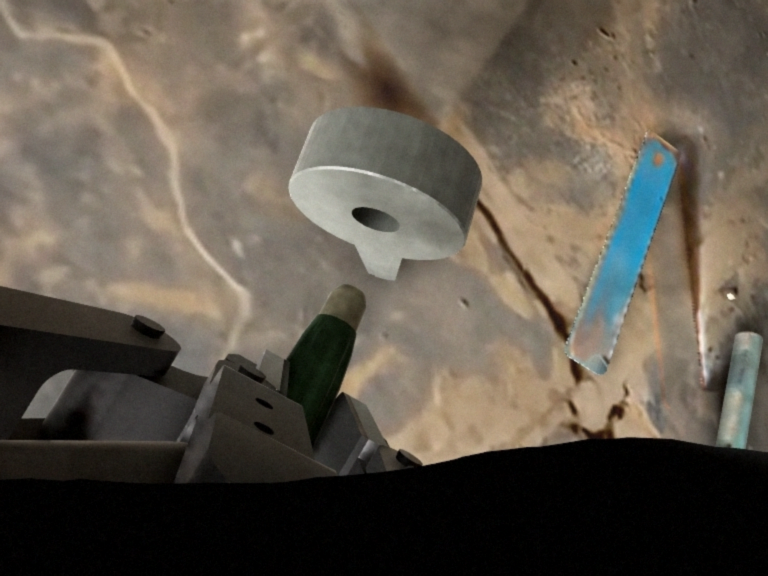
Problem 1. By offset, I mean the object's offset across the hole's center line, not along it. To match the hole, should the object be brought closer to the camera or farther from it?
Farther
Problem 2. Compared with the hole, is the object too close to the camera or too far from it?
Too close
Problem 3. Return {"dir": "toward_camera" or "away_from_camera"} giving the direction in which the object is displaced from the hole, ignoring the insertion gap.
{"dir": "toward_camera"}
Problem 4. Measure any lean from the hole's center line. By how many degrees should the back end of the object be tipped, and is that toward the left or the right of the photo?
7°, toward the right.
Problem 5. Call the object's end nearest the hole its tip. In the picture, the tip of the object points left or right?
right
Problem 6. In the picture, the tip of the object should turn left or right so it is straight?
left
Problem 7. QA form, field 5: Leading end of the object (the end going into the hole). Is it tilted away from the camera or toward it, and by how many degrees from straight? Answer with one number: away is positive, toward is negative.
12°
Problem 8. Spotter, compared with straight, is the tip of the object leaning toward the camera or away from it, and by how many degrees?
Away from the camera, 12°
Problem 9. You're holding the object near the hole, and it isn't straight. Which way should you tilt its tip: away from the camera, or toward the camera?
toward
